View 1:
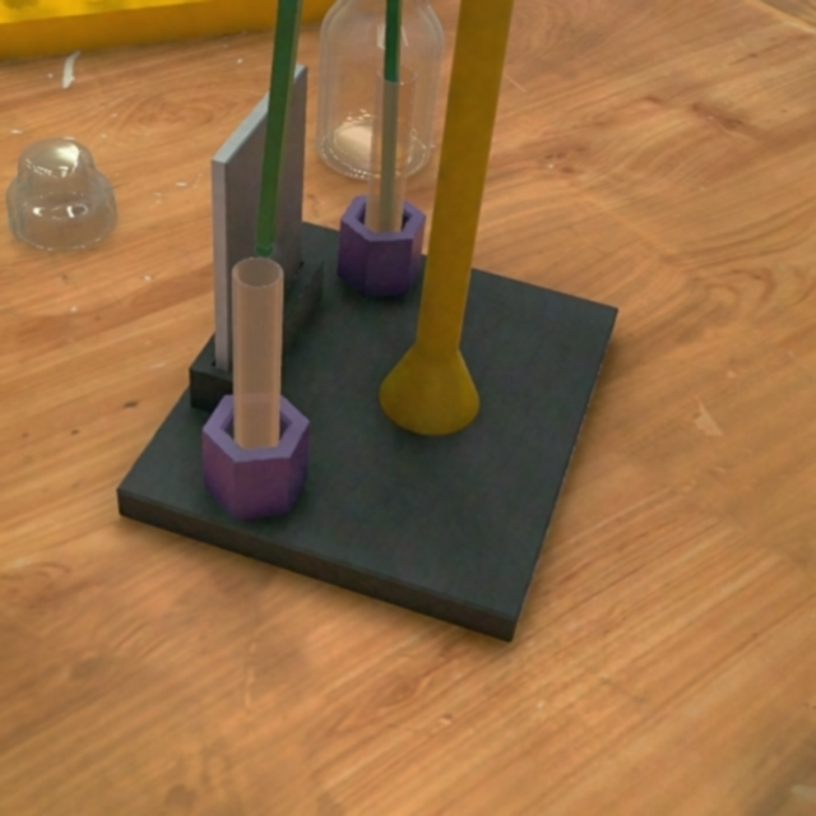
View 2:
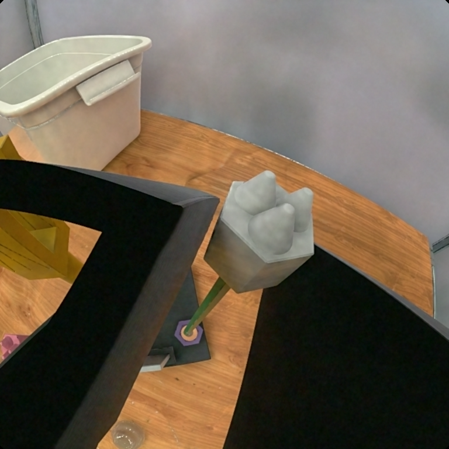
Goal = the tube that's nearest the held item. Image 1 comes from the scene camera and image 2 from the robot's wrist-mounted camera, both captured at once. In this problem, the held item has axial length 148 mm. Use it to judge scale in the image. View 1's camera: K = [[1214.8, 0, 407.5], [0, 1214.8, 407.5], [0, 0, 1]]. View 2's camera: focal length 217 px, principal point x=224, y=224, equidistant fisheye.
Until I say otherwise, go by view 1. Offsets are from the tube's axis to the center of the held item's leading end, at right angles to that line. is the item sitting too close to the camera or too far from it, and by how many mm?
too far from the camera, 2.1 mm
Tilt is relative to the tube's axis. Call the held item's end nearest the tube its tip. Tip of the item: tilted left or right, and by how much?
Left by 3.6°
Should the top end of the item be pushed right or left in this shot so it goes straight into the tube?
Left.
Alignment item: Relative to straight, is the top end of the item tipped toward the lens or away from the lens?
The top end is tipped 10.7° toward the lens.
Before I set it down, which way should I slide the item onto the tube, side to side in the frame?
Left
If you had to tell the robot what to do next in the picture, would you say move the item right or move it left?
I'd say move it left.
